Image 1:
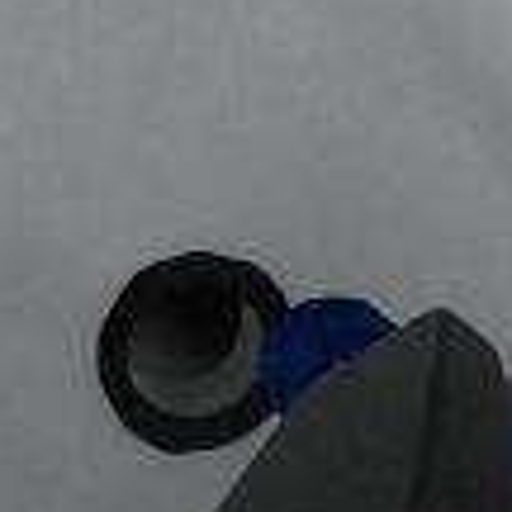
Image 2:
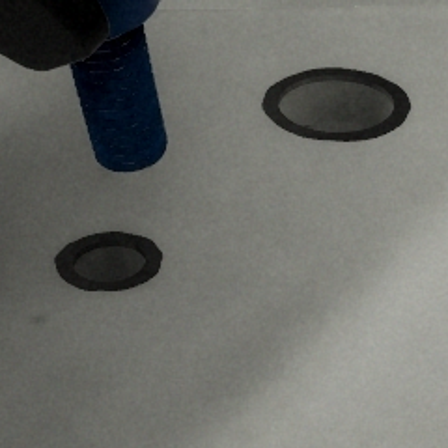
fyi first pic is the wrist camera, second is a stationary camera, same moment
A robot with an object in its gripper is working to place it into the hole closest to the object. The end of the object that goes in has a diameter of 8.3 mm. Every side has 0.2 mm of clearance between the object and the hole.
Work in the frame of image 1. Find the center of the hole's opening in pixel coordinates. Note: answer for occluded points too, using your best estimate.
(197,352)
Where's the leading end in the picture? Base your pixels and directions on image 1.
(324,359)
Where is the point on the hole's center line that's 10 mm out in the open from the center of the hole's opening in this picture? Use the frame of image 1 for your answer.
(221,391)
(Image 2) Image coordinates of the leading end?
(131,150)
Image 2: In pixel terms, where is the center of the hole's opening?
(109,260)
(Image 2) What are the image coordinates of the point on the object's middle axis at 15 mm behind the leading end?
(107,45)
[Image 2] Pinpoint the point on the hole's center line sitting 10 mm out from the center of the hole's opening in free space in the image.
(101,192)
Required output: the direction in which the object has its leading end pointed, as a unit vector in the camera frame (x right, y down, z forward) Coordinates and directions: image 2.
[-0.01, 0.63, 0.78]
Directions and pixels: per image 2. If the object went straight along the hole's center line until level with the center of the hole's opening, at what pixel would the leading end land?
(144,279)
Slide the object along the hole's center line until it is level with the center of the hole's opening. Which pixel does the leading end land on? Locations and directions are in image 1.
(272,290)
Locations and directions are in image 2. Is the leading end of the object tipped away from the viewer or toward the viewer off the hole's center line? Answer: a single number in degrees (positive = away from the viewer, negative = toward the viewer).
12
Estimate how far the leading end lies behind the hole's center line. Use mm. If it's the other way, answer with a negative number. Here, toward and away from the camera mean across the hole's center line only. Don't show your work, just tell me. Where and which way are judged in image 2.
-5
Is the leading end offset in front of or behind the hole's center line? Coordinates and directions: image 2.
In front
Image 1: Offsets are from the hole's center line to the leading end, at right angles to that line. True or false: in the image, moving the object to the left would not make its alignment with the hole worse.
True
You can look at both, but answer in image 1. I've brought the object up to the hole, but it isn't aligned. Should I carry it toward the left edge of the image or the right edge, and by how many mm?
The left edge, 5 mm
